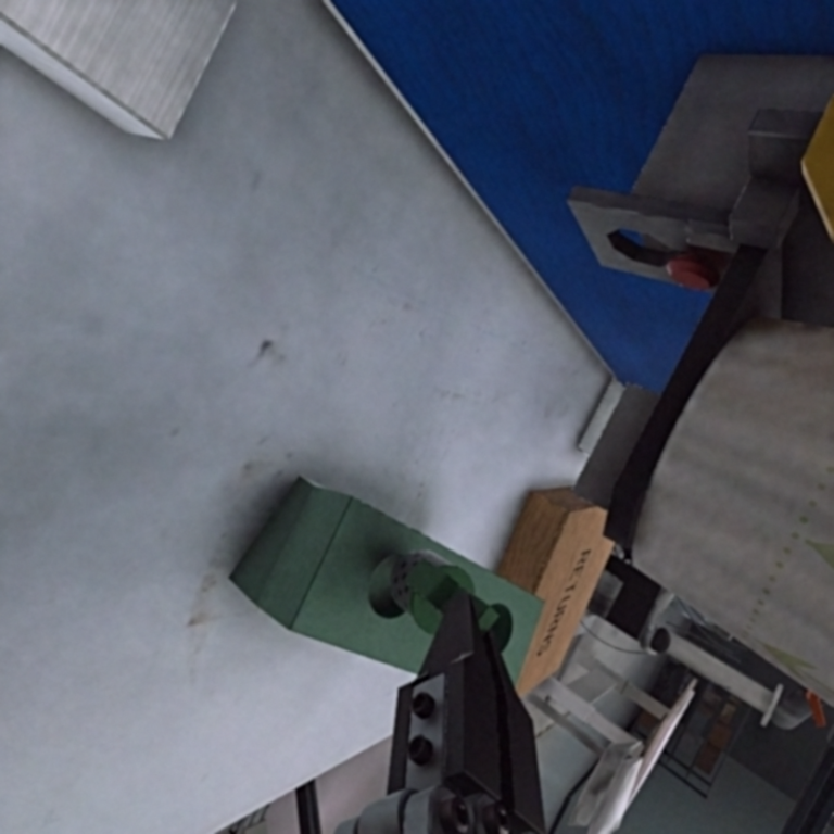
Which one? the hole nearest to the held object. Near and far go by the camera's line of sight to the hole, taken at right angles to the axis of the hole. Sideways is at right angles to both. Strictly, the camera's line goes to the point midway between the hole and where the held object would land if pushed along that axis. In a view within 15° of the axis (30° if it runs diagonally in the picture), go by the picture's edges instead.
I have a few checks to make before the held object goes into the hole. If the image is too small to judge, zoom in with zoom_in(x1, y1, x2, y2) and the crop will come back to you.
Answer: zoom_in(350, 390, 740, 780)
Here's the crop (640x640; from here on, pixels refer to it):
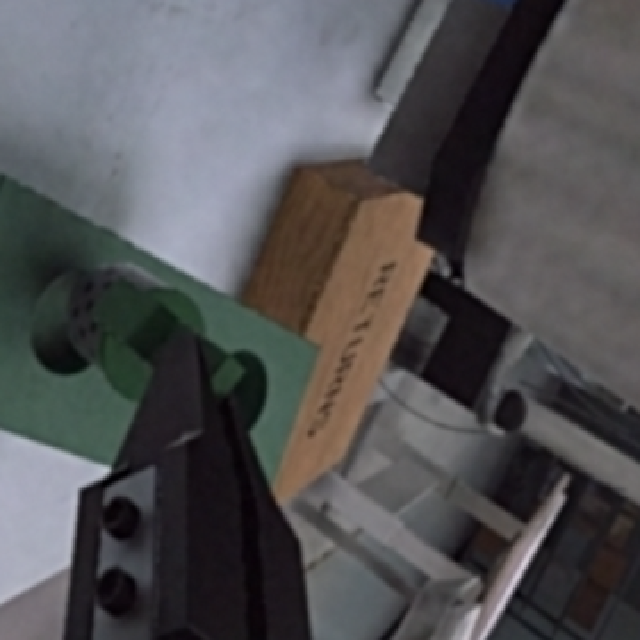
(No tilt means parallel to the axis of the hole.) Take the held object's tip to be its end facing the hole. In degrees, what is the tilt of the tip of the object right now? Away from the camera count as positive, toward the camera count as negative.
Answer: +11°
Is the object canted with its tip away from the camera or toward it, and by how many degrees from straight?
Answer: Tip away from the camera, 11°
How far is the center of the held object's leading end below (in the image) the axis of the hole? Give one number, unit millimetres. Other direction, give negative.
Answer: -6.5
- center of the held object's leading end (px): (104, 305)
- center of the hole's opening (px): (75, 322)
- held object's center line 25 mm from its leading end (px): (151, 341)
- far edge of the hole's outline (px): (111, 338)
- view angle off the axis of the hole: 39°
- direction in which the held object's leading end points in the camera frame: [-0.41, -0.06, 0.91]
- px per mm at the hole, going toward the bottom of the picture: 4.2
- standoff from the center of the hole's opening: 9.8 mm
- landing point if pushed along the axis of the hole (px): (80, 295)
